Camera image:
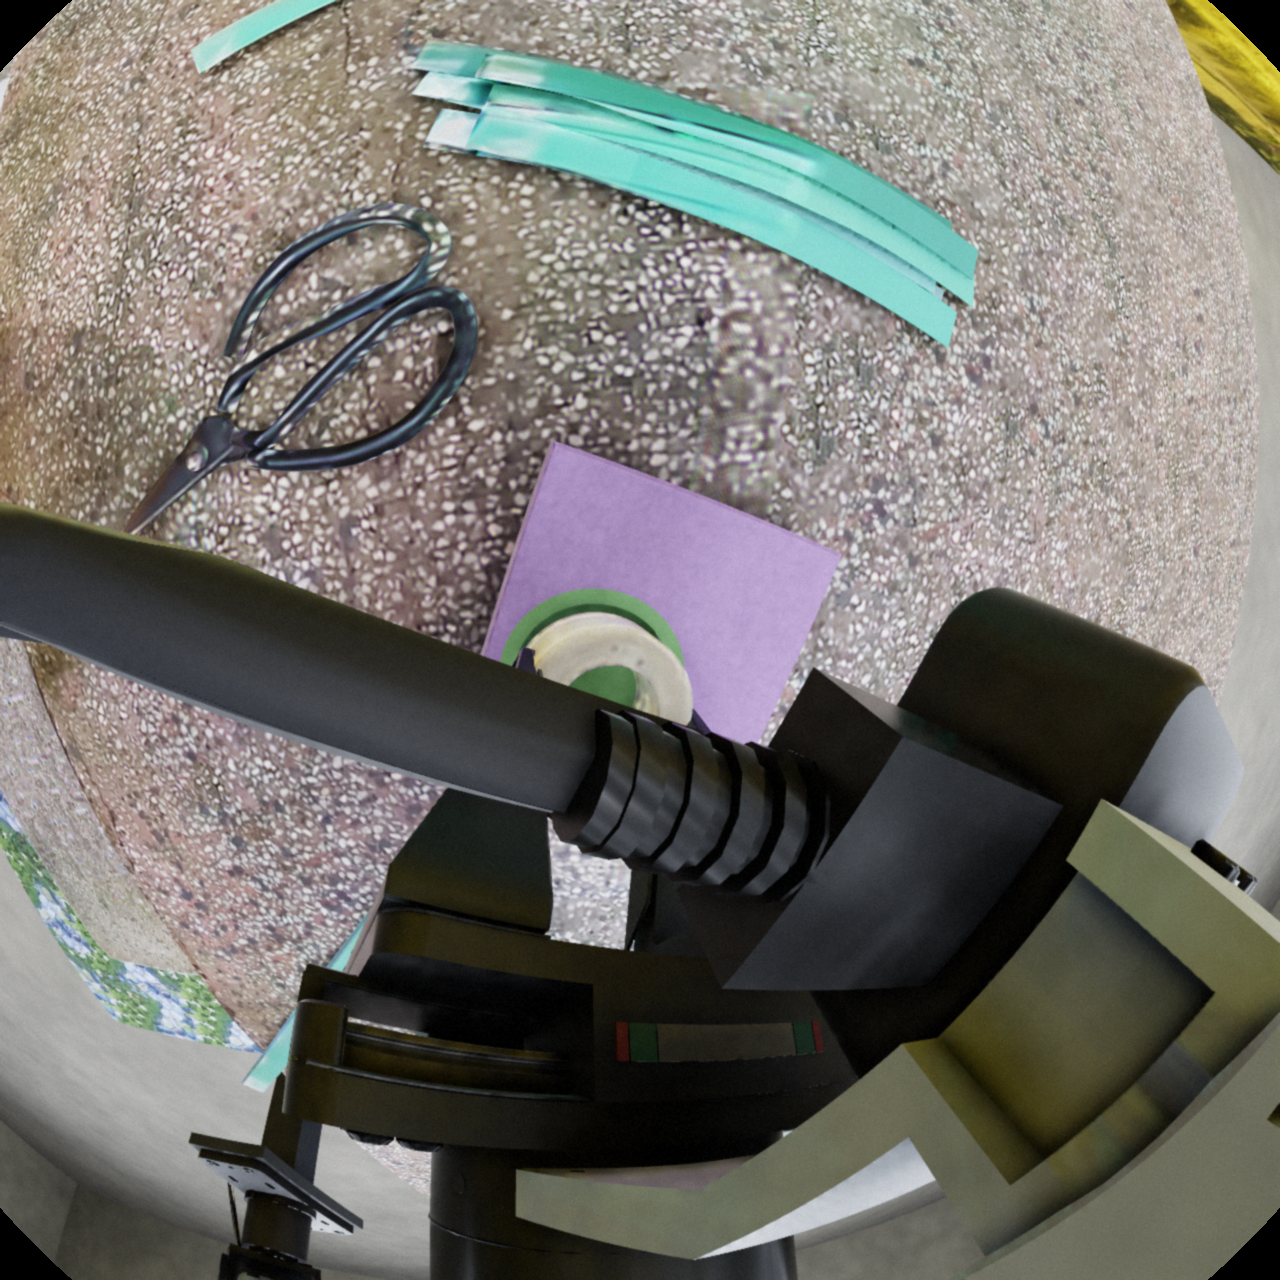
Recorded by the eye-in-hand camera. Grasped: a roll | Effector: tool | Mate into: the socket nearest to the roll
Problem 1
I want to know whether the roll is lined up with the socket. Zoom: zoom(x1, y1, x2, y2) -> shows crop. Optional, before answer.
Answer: zoom(400, 530, 750, 880)
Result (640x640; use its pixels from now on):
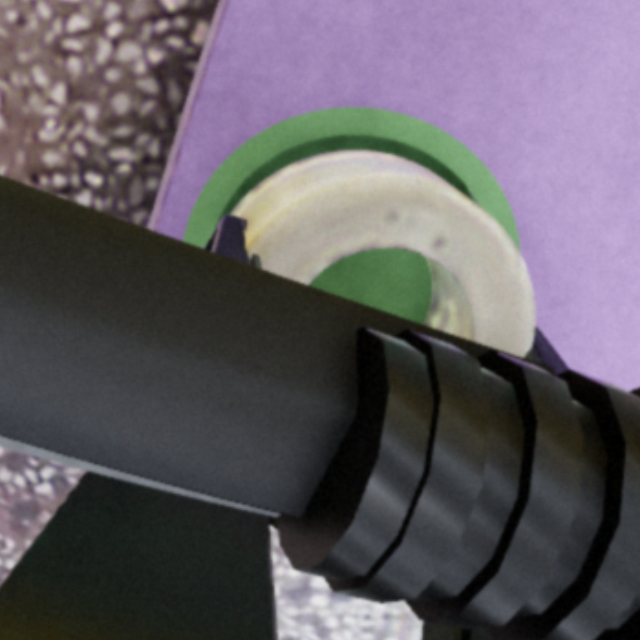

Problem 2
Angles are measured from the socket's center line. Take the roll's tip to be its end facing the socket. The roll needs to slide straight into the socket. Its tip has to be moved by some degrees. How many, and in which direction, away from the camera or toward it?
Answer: 2 degrees, toward the camera.

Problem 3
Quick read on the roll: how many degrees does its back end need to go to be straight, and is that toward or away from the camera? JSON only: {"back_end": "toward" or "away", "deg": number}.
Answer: {"back_end": "away", "deg": 2}

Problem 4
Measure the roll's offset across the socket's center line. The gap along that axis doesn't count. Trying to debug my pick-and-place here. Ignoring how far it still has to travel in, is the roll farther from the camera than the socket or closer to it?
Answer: Closer
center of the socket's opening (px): [353, 273]
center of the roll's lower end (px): [350, 293]
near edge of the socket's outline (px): [317, 137]
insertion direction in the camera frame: [-0.18, -0.32, 0.93]
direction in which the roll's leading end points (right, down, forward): [-0.30, -0.25, 0.92]
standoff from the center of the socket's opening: 14 mm
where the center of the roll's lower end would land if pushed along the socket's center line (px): [340, 257]
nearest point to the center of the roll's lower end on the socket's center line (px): [363, 310]
